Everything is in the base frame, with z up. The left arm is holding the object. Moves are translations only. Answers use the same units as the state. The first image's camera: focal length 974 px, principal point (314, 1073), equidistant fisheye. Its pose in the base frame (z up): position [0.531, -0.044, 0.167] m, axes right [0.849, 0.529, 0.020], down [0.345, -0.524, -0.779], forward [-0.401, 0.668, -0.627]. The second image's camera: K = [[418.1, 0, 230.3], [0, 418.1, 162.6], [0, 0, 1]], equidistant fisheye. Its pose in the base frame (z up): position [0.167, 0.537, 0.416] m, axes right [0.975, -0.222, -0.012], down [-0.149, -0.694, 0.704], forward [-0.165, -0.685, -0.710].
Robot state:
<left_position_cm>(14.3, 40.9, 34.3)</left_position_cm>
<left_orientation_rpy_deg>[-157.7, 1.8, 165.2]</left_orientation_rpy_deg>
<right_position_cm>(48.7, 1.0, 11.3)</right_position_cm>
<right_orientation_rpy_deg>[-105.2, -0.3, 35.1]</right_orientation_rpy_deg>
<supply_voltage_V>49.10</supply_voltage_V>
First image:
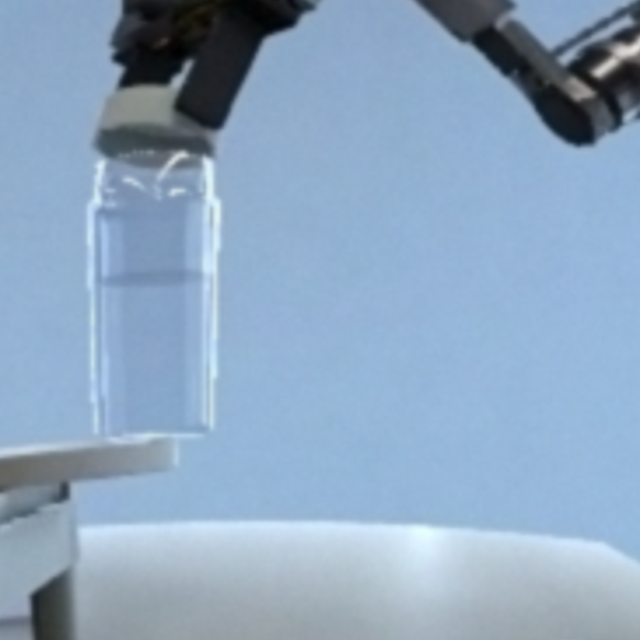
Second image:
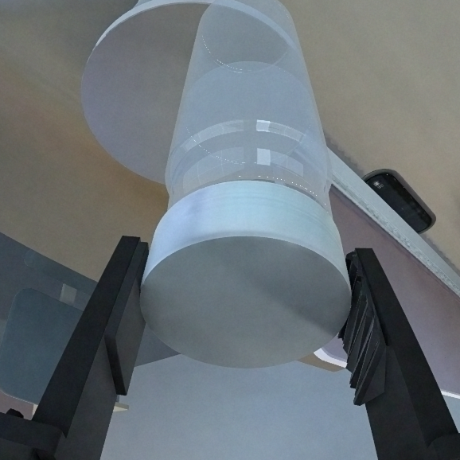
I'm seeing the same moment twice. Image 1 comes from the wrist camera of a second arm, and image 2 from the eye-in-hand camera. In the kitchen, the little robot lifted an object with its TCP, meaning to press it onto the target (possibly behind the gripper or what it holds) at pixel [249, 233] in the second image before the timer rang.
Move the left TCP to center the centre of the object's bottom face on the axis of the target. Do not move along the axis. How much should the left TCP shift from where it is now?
(0.1, -0.1, 0.0)
